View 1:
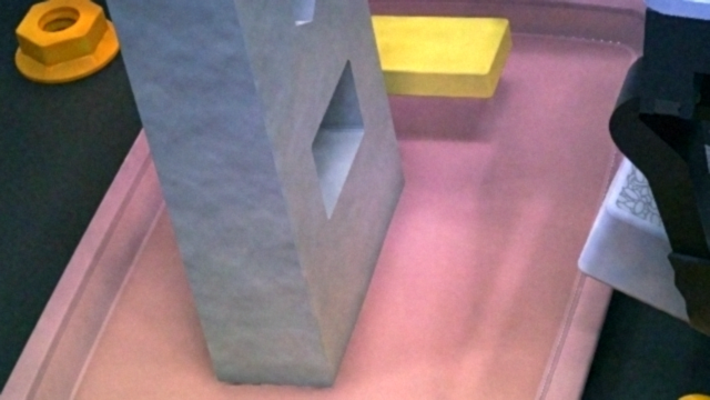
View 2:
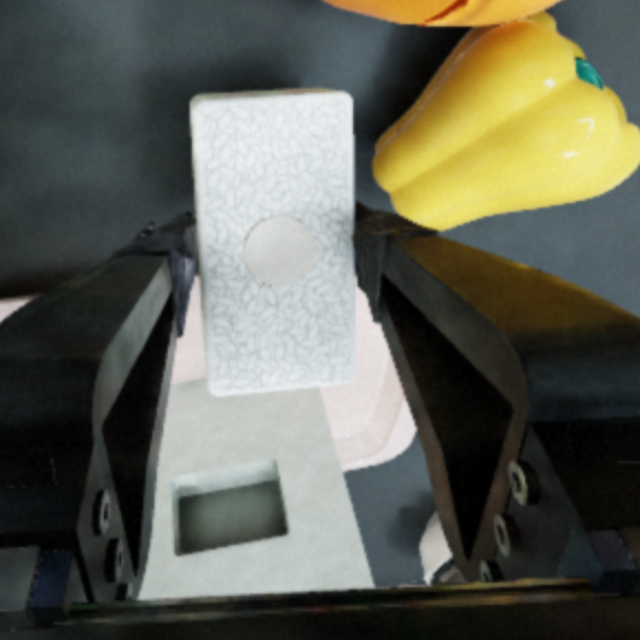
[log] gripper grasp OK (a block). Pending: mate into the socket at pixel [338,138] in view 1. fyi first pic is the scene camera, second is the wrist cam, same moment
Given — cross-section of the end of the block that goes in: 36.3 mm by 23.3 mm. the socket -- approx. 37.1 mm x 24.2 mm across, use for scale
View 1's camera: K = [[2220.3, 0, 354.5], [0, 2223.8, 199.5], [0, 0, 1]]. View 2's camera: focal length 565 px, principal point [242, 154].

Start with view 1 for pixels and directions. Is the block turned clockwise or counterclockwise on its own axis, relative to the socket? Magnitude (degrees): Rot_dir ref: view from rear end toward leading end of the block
0°

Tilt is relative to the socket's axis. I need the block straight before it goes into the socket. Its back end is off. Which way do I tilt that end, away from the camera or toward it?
Toward the camera.

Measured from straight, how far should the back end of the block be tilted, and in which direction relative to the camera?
14°, toward the camera

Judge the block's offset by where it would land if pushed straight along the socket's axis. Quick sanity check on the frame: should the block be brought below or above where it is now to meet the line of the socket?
Above

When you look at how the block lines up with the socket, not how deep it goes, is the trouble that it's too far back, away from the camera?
No

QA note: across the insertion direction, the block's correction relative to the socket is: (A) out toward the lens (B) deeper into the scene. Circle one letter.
B
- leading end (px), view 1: [608, 192]
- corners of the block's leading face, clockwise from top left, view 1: [642, 114], [606, 206], [573, 271], [609, 179]
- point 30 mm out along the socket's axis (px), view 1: [452, 140]
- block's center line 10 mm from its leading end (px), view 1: [646, 210]
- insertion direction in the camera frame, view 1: [-0.95, -0.03, 0.30]
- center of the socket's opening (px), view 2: [228, 504]
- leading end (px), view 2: [276, 367]
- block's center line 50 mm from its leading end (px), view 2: [267, 179]
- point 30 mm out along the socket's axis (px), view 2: [219, 460]
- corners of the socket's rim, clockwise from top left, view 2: [171, 477], [276, 457], [290, 534], [174, 557]
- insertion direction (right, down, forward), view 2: [0.07, 0.81, 0.59]
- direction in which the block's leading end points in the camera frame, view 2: [0.05, 0.99, 0.16]
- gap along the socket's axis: 72.5 mm
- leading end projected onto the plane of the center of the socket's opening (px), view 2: [283, 494]
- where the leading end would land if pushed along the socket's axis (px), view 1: [319, 185]

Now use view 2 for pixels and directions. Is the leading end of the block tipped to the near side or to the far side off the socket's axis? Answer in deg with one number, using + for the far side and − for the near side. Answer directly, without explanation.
-26

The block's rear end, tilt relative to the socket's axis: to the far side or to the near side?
far side

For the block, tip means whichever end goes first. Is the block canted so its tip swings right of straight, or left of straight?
Left
